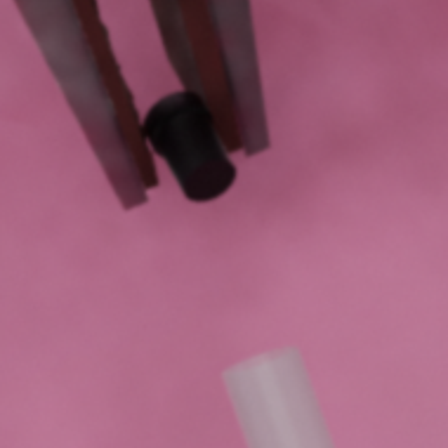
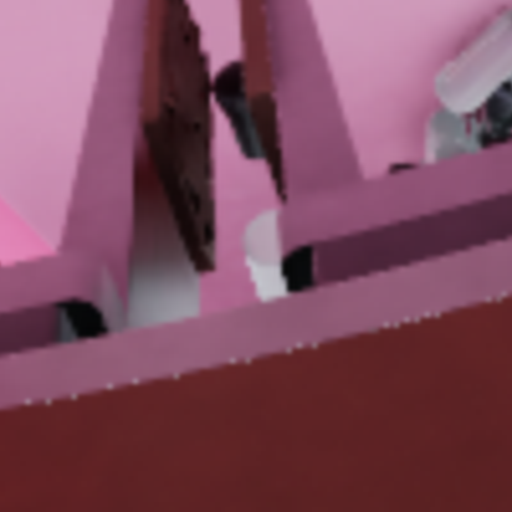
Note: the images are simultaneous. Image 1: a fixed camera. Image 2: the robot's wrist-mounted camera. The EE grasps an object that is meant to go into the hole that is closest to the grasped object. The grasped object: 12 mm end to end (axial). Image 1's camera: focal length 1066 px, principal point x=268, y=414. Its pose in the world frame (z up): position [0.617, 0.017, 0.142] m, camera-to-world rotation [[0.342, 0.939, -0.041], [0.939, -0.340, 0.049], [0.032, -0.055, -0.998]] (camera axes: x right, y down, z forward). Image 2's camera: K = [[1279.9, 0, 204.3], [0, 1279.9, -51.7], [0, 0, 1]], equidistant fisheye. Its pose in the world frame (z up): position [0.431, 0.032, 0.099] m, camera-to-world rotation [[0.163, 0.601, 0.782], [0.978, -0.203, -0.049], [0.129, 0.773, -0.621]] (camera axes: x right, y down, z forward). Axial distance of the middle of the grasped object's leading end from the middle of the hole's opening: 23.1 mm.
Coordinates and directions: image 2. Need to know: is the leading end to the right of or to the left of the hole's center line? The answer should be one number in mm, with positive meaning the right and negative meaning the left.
2.2

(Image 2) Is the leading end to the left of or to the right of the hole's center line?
right

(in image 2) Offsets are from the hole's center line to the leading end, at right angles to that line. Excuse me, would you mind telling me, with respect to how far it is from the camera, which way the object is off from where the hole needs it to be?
Too far from the camera

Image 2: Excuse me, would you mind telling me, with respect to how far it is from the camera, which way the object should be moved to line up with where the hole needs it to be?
Nearer the camera

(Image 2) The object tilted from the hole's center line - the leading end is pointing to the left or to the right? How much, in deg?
4° right

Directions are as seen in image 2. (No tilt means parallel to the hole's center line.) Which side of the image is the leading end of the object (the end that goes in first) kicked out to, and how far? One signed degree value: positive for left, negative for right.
-4°

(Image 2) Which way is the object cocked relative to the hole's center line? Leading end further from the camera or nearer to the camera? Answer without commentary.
nearer

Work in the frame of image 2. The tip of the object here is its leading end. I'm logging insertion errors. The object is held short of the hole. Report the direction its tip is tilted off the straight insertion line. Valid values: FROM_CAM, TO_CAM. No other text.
TO_CAM
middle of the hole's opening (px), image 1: x=259, y=360
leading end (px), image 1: x=209, y=181
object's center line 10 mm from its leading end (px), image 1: x=178, y=125
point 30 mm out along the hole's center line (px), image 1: x=174, y=126
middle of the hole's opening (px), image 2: x=274, y=239
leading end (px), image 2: x=264, y=143
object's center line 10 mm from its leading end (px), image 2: x=244, y=85
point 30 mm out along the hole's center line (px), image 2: x=246, y=138
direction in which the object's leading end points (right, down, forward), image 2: [0.30, 0.84, 0.46]
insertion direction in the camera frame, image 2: [0.17, 0.63, 0.76]
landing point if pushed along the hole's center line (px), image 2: x=284, y=219
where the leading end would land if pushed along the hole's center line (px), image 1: x=274, y=358

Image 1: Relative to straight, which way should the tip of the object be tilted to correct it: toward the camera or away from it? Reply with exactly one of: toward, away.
away

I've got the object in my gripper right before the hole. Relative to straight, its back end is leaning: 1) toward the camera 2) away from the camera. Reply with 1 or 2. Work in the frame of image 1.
2
